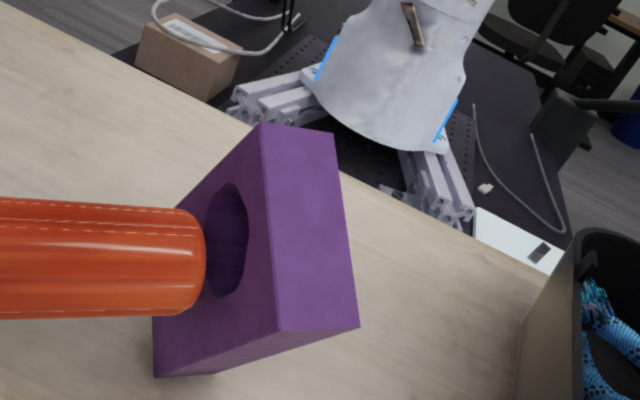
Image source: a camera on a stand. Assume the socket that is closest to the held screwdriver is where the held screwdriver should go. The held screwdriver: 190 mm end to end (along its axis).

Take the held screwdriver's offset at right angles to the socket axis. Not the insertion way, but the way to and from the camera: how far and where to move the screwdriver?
5.8 mm closer to the camera
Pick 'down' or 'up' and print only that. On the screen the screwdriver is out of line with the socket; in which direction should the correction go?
up
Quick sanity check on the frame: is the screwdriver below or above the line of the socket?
Below
